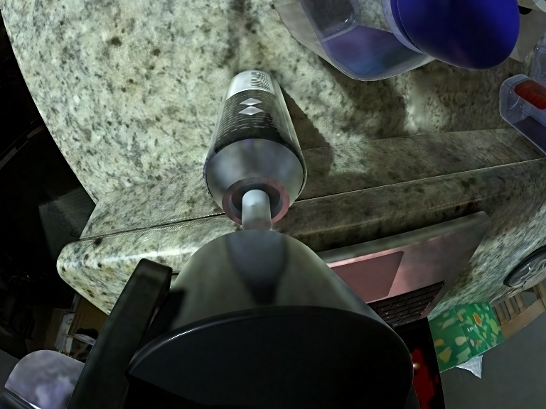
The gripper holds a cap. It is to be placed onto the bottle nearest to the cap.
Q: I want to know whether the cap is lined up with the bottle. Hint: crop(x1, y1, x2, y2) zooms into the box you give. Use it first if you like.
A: crop(50, 129, 330, 409)
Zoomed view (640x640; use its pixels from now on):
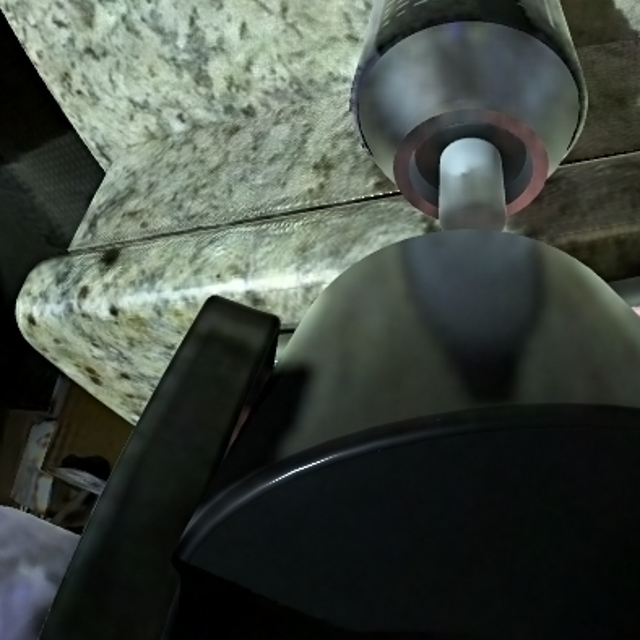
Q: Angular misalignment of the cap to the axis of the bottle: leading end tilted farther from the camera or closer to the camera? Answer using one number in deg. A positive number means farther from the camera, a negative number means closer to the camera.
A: 37
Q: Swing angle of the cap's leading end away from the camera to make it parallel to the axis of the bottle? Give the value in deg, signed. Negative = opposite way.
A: -37
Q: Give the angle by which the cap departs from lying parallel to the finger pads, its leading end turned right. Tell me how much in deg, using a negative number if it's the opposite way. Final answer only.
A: 1
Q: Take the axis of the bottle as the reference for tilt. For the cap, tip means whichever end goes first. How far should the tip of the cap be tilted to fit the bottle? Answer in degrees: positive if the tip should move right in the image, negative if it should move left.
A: +3°
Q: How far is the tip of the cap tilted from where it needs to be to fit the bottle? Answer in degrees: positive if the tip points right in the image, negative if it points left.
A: -3°
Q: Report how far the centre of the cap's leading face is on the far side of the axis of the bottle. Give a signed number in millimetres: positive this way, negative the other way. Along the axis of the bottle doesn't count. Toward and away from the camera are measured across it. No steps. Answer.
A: -0.3
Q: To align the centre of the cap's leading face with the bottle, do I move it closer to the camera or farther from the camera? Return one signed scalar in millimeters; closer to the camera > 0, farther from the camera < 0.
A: -0.3
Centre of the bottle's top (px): (473, 226)
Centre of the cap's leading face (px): (468, 409)
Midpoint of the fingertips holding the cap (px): (497, 418)
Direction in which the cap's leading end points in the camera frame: [-0.13, -0.10, 0.99]
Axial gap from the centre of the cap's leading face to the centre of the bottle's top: 34.6 mm
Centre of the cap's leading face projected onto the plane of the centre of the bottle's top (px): (462, 225)
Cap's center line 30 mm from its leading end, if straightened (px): (480, 625)
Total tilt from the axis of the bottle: 37°
